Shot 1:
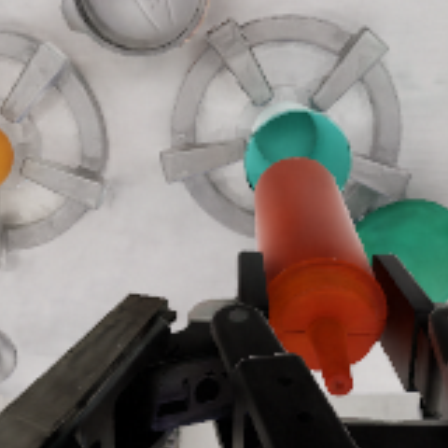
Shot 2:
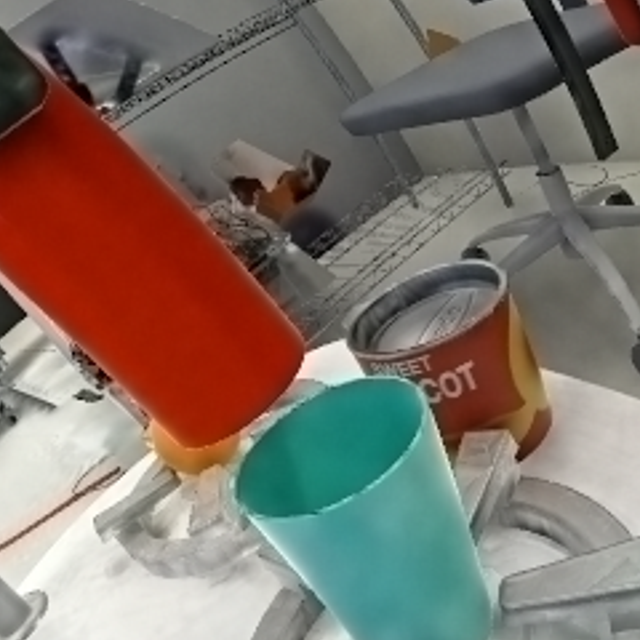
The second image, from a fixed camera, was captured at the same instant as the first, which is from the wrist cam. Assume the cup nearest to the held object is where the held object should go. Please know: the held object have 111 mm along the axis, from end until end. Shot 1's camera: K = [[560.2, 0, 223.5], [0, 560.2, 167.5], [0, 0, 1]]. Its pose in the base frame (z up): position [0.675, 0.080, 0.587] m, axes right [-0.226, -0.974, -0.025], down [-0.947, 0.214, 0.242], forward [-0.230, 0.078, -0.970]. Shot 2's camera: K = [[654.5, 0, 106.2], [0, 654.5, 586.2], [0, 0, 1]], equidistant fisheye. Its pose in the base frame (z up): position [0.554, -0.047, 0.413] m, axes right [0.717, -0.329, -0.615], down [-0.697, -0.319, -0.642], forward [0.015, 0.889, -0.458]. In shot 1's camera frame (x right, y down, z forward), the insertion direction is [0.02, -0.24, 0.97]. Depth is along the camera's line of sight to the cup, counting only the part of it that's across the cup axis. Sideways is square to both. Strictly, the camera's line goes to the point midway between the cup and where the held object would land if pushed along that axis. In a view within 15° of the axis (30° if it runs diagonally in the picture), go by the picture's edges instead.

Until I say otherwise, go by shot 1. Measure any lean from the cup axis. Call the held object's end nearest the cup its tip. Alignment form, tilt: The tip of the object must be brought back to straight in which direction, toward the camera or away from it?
The tip must be brought back 5.4° away from the camera.

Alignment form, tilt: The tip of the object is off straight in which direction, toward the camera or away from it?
The tip is off straight by 5.4° toward the camera.

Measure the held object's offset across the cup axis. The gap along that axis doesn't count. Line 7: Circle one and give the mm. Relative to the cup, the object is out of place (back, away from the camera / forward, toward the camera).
Back, away from the camera, 7 mm

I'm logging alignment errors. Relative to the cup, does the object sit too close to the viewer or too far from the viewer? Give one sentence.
It sits too far from the viewer.

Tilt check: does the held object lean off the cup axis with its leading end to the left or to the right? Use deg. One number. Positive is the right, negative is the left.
2.6

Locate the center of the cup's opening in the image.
[297, 162]

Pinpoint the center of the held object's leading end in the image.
[295, 195]

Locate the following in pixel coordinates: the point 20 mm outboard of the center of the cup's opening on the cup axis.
[302, 174]

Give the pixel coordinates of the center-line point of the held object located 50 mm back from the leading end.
[308, 254]

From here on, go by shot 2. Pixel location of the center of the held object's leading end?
[239, 390]

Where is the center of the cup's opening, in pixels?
[326, 441]

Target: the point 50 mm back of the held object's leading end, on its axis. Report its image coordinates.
[68, 212]

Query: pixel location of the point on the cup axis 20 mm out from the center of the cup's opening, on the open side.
[280, 369]

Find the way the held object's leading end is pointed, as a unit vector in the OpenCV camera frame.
[0.69, 0.58, 0.43]

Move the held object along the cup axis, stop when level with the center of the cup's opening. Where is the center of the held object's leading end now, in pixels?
[289, 462]

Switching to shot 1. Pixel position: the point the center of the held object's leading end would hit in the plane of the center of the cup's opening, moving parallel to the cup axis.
[291, 182]
